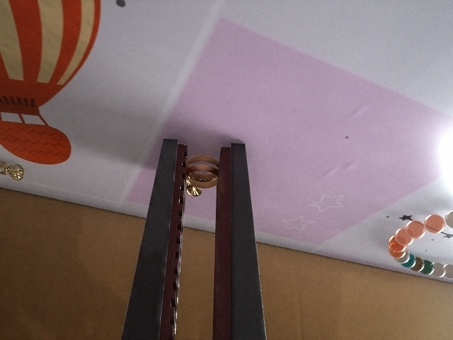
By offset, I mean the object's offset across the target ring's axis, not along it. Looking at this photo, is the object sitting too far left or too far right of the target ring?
It's sitting too far left.
